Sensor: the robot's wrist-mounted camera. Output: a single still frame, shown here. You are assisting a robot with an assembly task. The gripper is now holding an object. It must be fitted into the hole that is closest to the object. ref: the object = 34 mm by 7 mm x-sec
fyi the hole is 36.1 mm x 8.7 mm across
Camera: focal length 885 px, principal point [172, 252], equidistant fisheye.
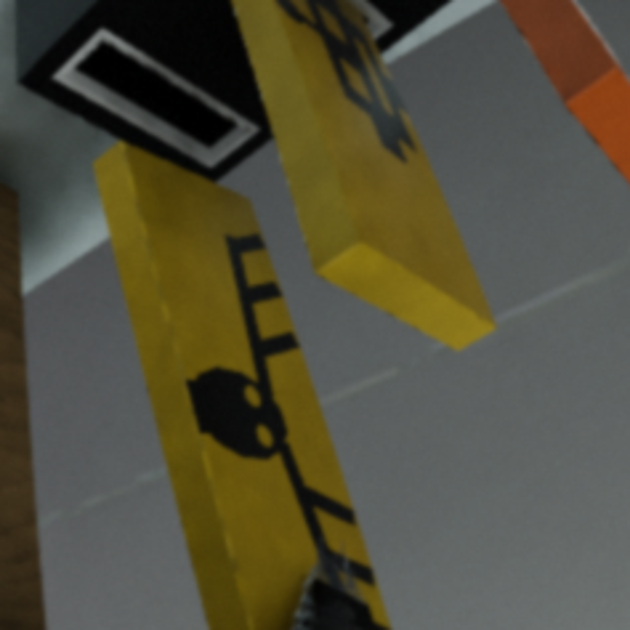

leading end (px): [175, 181]
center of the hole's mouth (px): [161, 103]
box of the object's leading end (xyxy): [90, 138, 250, 217]
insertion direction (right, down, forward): [-0.14, -0.79, 0.60]
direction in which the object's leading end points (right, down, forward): [-0.24, -0.83, 0.50]
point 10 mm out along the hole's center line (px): [168, 141]
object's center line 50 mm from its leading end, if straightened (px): [225, 443]
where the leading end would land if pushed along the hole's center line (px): [161, 104]

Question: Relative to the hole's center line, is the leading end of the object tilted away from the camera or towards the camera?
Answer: towards

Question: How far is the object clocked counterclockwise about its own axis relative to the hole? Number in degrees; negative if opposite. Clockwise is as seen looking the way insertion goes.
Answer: -1

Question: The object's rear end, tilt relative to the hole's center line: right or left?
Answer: right

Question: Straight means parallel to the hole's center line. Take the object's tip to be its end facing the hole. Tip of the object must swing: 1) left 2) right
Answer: 2
